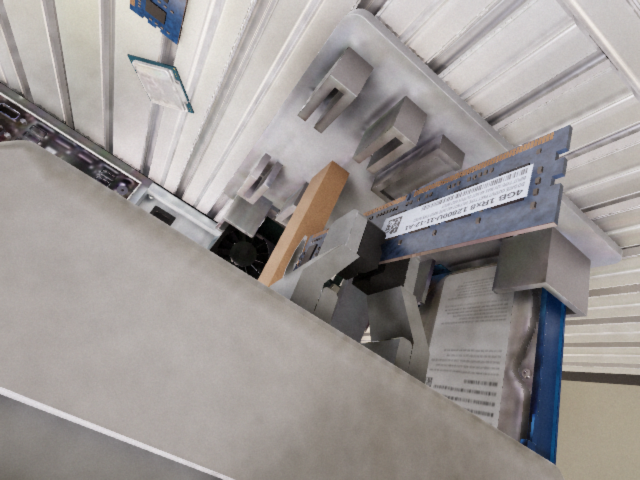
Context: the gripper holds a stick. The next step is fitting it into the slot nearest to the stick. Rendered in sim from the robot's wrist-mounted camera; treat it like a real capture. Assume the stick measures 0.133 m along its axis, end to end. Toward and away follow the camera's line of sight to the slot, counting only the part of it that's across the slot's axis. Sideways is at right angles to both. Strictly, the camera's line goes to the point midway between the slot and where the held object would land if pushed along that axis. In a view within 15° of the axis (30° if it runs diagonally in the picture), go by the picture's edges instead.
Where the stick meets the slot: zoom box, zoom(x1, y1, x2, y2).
zoom(230, 130, 460, 360)
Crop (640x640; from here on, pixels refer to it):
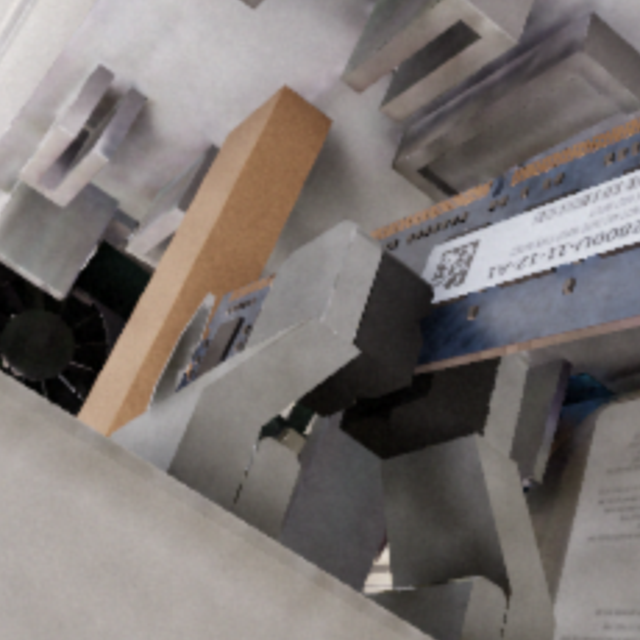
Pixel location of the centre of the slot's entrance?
(178, 363)
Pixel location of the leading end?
(195, 359)
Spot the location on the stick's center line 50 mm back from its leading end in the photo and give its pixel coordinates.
(343, 310)
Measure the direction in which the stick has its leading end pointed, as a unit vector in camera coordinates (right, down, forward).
[-0.50, 0.19, 0.85]
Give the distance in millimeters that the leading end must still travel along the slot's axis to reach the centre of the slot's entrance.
10.6 mm
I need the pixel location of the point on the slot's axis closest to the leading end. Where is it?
(201, 351)
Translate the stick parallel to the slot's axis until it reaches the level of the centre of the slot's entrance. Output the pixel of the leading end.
(172, 370)
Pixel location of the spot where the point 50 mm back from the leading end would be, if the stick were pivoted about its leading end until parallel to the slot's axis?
(337, 289)
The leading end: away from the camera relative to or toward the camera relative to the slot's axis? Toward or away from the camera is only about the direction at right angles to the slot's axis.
Toward
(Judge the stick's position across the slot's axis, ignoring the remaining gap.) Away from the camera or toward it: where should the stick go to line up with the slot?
Away from it
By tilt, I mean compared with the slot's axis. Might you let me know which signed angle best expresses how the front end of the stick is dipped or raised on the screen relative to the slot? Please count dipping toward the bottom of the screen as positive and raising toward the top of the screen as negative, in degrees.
-4°
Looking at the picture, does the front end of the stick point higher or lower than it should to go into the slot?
higher
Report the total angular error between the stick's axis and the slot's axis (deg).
4°
